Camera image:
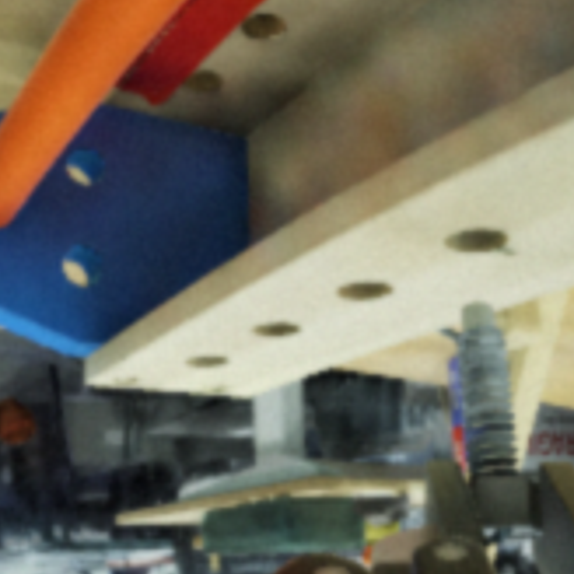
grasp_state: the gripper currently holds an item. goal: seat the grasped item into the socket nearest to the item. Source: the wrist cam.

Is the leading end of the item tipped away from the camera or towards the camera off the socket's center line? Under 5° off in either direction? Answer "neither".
Away

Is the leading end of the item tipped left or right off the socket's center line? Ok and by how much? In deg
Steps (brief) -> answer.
Leading end at (477, 308)
50 mm back along its center line: (498, 530)
If it were straight, that would be at (493, 535)
The difference has a component of 5.1 px right
At about 4.8 px/mm, that's 5.1 / 4.8 = 1.1 mm
Its tail end leans asin(1.1 / 50) = 1° that way, so its leading end points left
Answer: 1° left

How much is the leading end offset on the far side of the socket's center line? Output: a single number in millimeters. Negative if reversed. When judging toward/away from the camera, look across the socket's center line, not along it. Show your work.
Leading end at (477, 308), socket at (476, 242)
Gap along the axis ≈ 14.0 mm
Pushed straight in, it lands at (471, 249)
Its miss has a component of 6.7 px away from the camera
Scale that way ≈ 1.63 px/mm
Offset = 6.7 / 1.63 = 4.1 mm
Answer: 4.1

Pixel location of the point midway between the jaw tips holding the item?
(496, 506)

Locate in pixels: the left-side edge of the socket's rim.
(444, 244)

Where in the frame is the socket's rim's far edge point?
(478, 253)
